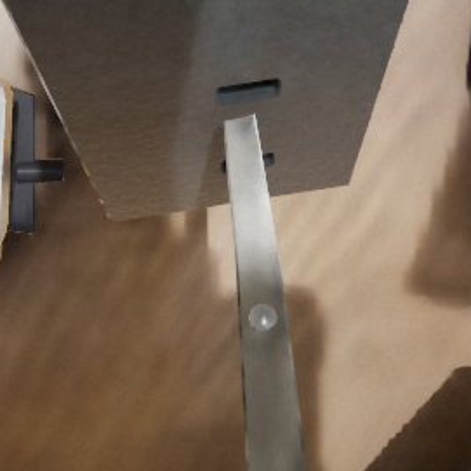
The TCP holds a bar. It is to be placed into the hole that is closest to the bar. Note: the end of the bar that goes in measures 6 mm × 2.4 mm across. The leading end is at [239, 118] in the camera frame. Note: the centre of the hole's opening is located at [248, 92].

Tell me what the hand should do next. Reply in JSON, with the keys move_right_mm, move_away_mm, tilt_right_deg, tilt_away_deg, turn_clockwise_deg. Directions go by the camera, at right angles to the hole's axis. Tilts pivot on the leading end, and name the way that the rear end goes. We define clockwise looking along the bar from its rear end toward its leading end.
{"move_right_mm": 2.0, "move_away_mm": -0.2, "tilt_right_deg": 4, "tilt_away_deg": 8, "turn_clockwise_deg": 2}

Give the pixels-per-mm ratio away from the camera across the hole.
2.9

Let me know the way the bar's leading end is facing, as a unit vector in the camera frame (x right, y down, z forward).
[-0.07, -0.91, 0.40]

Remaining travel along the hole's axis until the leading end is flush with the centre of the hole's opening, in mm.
3.9 mm

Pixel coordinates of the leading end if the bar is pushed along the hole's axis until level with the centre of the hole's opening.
[235, 95]

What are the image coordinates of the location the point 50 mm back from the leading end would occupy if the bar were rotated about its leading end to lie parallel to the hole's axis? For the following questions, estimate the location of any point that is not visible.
[298, 452]
